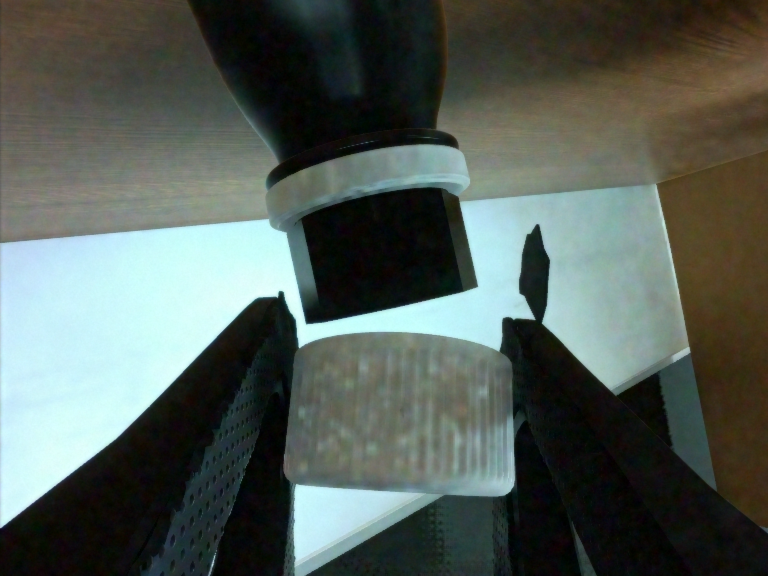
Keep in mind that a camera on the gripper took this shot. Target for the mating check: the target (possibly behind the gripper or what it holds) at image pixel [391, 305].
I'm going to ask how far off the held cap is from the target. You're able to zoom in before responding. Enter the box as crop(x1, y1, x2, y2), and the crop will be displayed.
crop(250, 180, 600, 530)
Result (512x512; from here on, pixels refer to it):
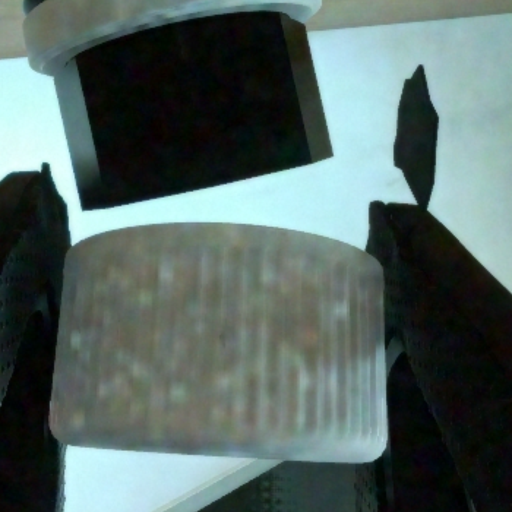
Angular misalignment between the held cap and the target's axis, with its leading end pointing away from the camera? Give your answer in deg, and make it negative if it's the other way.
24
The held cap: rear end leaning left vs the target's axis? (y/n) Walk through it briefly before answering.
Leading end at (222, 270)
10 mm back along its center line: (218, 376)
If it were straight, that would be at (244, 370)
The difference has a component of 25.9 px left
At about 10.49 px/mm, that's 25.9 / 10.49 = 2.5 mm
Its rear end leans asin(2.5 / 10) = 14° that way, so its leading end points right
Answer: Yes
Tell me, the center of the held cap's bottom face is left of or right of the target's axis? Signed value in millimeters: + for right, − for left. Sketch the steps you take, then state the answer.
Leading end at (222, 270), target at (207, 184)
Gap along the axis ≈ 8.6 mm
Pushed straight on, it lands at (203, 184)
Its miss has a component of 3.8 px left
Scale that way ≈ 10.17 px/mm
Offset = 3.8 / 10.17 = 0.4 mm
Answer: -0.4
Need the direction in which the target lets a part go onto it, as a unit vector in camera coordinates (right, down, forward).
[-0.21, -0.98, 0.01]
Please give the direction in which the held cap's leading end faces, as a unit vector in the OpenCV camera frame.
[0.05, -0.92, 0.40]
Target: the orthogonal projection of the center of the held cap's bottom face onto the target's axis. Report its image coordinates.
(226, 270)
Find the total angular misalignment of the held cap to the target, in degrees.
27°
